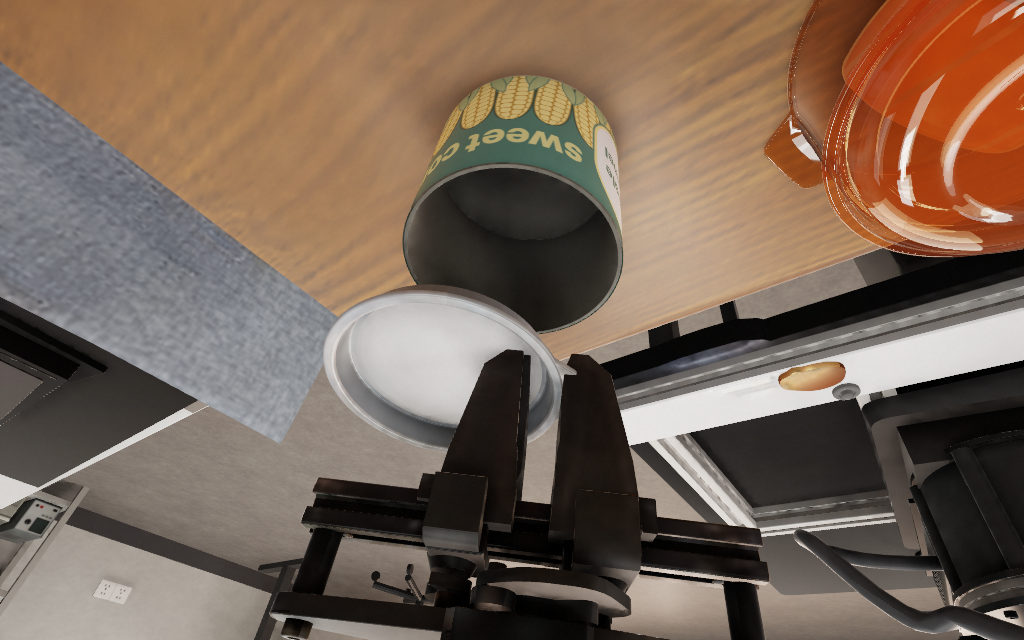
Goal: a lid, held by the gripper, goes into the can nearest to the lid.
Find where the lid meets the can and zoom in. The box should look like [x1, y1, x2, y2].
[240, 20, 740, 520]
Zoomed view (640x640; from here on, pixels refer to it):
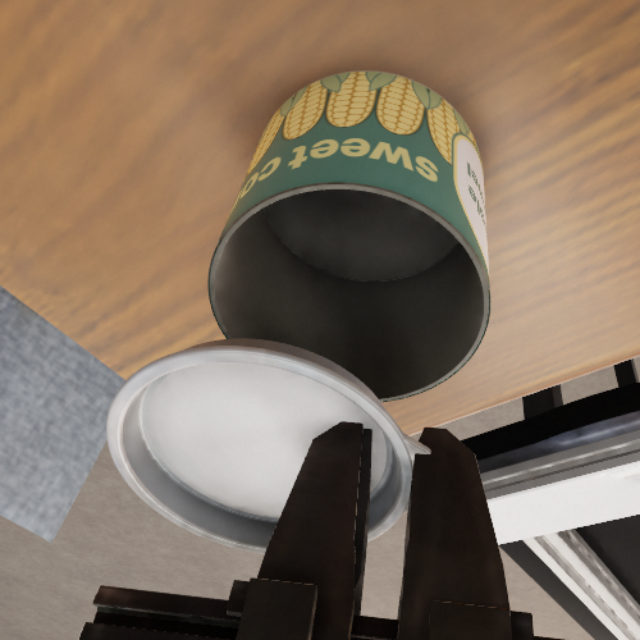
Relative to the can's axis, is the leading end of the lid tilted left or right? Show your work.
Leading end at x=267, y=440
10 mm back along its center line: x=257, y=475
If it were straight, that would be at x=258, y=477
The difference has a component of 1.3 px left
At about 4.68 px/mm, that's 1.3 / 4.68 = 0.3 mm
Its tail end leans asin(0.3 / 10) = 2° that way, so its leading end points right
So: right
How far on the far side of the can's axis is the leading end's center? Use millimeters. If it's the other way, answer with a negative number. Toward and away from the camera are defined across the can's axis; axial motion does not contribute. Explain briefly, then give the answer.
Leading end at x=267, y=440, can at x=347, y=309
Gap along the axis ≈ 26.4 mm
Pushed straight in, it lands at x=287, y=358
Its miss has a component of 59.3 px away from the camera
Scale that way ≈ 2.97 px/mm
Offset = 59.3 / 2.97 = 20.0 mm
So: +20.0
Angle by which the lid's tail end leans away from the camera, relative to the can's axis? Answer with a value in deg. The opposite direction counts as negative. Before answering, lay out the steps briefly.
Leading end at x=267, y=440
10 mm back along its center line: x=257, y=475
If it were straight, that would be at x=258, y=477
The difference has a component of 2.2 px towards the camera
At about 2.54 px/mm, that's 2.2 / 2.54 = 0.9 mm
Its tail end leans asin(0.9 / 10) = 5° that way, so its leading end points away from the camera
So: -5
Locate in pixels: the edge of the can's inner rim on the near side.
x=376, y=192
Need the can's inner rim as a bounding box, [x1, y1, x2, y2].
[214, 189, 483, 398]
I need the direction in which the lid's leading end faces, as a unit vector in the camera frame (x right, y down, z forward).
[0.12, -0.67, 0.73]
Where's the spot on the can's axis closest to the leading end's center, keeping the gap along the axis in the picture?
x=333, y=395
